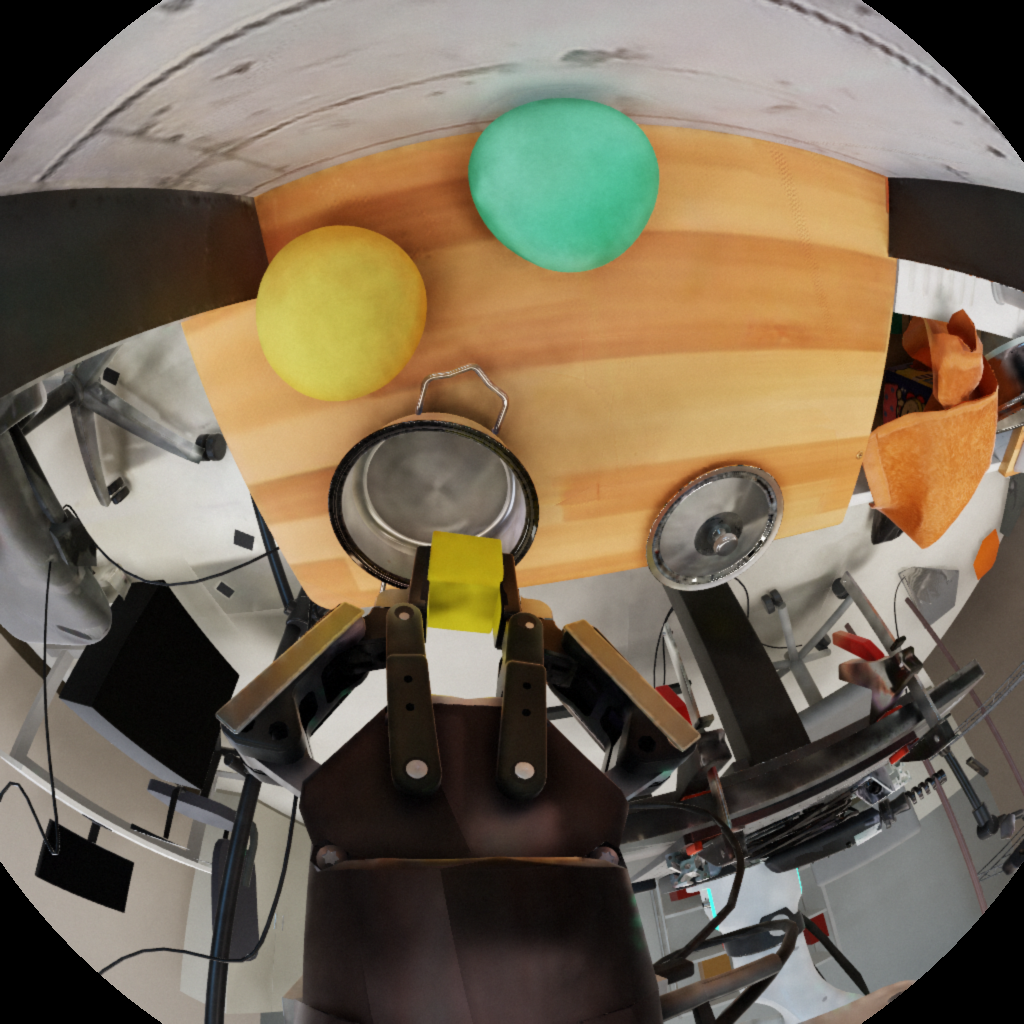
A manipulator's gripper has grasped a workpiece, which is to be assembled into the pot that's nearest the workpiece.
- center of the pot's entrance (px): [431, 520]
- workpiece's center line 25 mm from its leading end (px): [461, 601]
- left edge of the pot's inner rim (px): [331, 511]
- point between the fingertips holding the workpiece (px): [462, 569]
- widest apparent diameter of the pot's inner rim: 204 px
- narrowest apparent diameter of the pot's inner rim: 166 px
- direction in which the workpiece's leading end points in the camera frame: [-0.07, -0.59, 0.80]
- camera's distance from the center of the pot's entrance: 20.0 cm
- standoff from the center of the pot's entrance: 18.8 mm
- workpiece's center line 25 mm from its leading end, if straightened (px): [461, 600]
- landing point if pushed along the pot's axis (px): [463, 532]

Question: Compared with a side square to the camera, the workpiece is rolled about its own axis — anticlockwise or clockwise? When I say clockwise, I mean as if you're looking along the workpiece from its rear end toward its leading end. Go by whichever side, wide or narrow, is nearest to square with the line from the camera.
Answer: clockwise

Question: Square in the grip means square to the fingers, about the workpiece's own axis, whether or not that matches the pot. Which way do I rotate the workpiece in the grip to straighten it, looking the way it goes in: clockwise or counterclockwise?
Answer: counterclockwise

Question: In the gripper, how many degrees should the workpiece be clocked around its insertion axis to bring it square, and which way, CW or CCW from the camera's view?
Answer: 3° CCW

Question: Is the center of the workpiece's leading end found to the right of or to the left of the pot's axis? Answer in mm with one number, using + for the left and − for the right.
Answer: -15.4

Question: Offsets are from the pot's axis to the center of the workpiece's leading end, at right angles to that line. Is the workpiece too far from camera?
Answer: Yes
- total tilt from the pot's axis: 1°
